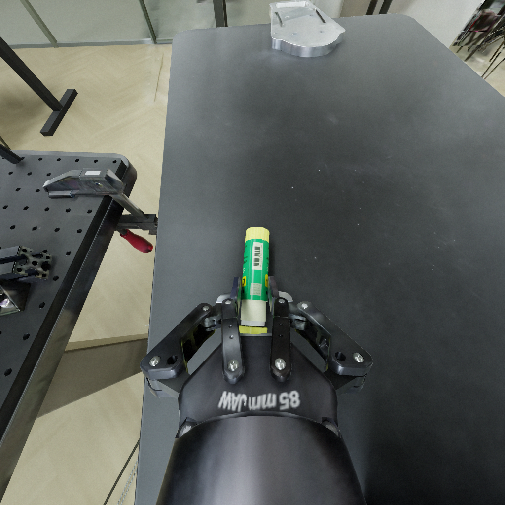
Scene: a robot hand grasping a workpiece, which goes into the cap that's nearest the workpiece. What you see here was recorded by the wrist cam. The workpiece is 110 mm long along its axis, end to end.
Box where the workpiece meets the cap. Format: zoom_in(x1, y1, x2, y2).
zoom_in(180, 240, 300, 360)
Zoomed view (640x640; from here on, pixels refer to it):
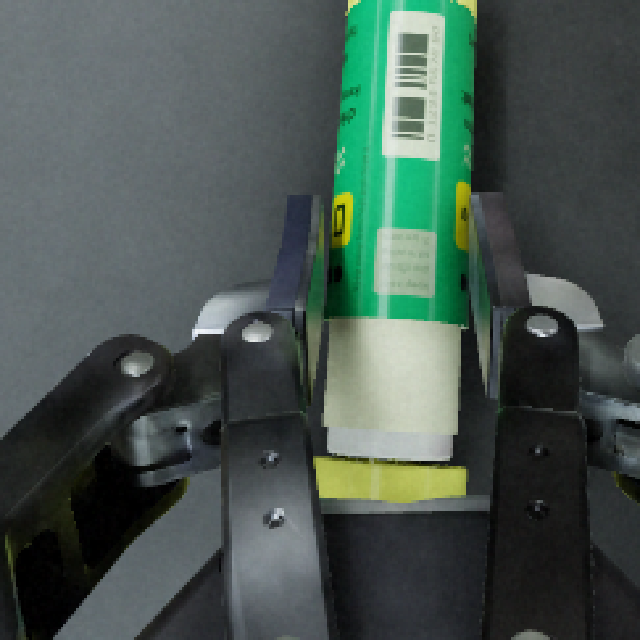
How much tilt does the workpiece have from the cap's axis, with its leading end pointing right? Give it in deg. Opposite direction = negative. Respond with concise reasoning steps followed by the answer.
Leading end at (388, 455)
50 mm back along its center line: (401, 205)
If it were straight, that would be at (404, 207)
The difference has a component of 3.0 px left
At about 4.6 px/mm, that's 3.0 / 4.6 = 0.7 mm
Its tail end leans asin(0.7 / 50) = 1° that way, so its leading end points right
Answer: 1
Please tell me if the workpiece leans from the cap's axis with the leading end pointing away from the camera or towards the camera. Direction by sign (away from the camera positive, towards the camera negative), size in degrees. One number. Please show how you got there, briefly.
If it were straight, the workpiece would be seen about 89° from end-on
It's seen about 87° from end-on
Its tail end leans 89 - 87 = 2° towards the camera, so its leading end points away from the camera
Answer: 2
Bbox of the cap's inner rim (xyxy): [321, 457, 457, 468]
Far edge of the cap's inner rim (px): (390, 460)
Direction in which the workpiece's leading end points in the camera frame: [-0.06, 0.94, -0.34]
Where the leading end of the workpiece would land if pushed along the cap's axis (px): (388, 462)
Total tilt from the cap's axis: 2°
